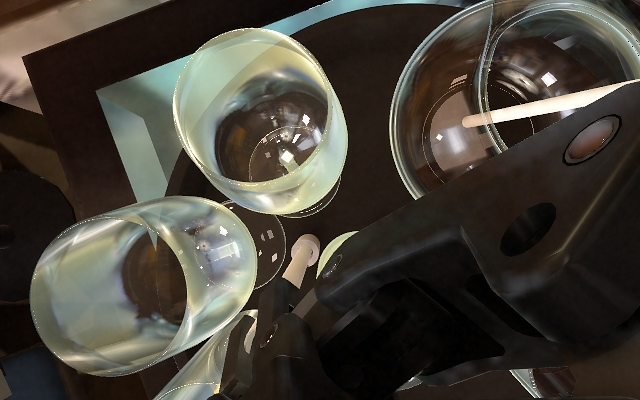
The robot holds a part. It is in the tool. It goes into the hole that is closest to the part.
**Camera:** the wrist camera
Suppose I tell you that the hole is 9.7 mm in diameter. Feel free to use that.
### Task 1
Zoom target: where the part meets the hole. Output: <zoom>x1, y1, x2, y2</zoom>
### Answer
<zoom>270, 190, 370, 290</zoom>
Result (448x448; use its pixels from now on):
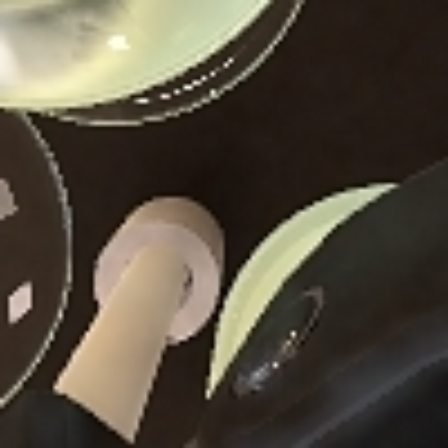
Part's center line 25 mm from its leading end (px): [148, 293]
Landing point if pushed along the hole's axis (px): [159, 270]
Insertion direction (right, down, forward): [0.01, 0.01, 1.00]

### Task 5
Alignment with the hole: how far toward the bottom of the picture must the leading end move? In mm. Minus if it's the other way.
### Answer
1.6

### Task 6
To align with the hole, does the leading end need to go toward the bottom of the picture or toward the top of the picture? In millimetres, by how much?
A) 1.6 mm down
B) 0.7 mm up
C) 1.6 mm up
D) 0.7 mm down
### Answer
A
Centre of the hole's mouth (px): [157, 282]
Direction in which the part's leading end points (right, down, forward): [0.02, -0.01, 1.00]

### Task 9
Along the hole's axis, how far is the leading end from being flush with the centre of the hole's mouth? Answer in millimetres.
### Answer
Can't tell exactly when looking along the axis: probably 0 to 26 mm. A look from the side would settle it.
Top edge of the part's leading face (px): [158, 243]
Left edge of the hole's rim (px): [121, 282]

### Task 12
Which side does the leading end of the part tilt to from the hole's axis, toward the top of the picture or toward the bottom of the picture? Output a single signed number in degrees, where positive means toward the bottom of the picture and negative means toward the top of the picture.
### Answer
-1
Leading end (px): [158, 273]
